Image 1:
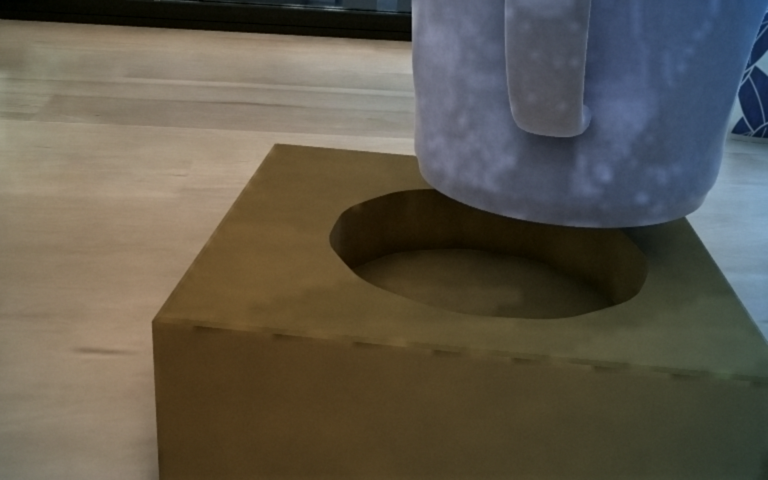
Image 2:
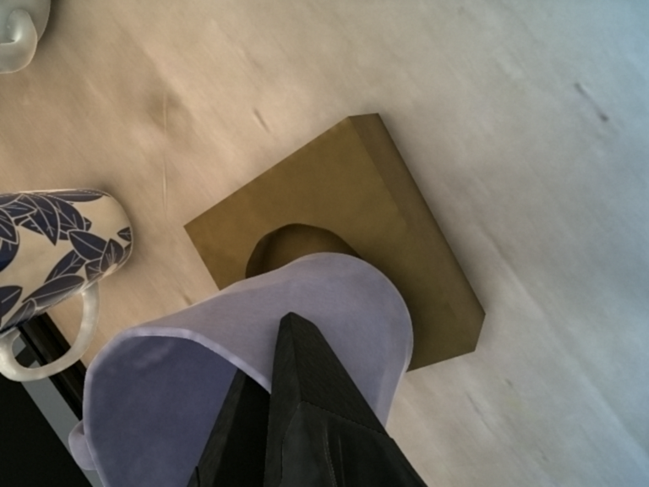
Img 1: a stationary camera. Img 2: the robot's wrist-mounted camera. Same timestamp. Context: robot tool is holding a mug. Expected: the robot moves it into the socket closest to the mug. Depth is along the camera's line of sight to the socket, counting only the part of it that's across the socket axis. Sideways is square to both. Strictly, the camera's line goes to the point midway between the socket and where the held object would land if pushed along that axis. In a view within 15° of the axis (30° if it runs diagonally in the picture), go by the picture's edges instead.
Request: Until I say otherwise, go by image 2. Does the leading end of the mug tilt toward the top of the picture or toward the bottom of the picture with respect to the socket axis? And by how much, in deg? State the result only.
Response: down, 1 degree
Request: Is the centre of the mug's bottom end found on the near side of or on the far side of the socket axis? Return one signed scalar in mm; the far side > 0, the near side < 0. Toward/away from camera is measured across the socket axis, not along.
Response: -11.0
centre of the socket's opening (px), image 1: (487, 242)
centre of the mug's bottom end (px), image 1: (558, 174)
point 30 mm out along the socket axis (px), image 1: (503, 116)
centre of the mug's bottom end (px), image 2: (339, 324)
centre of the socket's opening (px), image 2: (307, 295)
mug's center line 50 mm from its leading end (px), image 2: (284, 379)
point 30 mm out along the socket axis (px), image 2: (277, 320)
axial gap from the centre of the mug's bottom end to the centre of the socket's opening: 12.8 mm
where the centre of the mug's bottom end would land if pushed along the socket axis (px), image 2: (349, 313)
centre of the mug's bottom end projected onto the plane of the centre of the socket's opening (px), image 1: (551, 222)
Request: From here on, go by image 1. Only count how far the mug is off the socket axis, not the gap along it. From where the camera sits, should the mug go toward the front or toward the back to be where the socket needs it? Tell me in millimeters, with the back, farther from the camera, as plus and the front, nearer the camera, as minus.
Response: -18.2 mm
